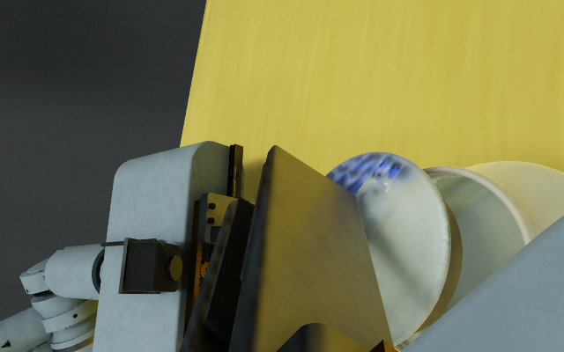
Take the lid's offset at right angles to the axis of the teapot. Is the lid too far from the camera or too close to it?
Too far from the camera, by 13 mm.

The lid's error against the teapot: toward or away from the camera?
Away

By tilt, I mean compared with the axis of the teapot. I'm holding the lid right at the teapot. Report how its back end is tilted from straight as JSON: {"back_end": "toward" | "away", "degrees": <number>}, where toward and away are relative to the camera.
{"back_end": "away", "degrees": 2}

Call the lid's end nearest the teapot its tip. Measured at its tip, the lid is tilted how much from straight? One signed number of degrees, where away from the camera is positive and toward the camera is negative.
-2°

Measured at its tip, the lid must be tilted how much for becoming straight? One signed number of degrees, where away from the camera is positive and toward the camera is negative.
+2°

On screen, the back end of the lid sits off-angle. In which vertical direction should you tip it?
Down

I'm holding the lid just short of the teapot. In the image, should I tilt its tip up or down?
Up
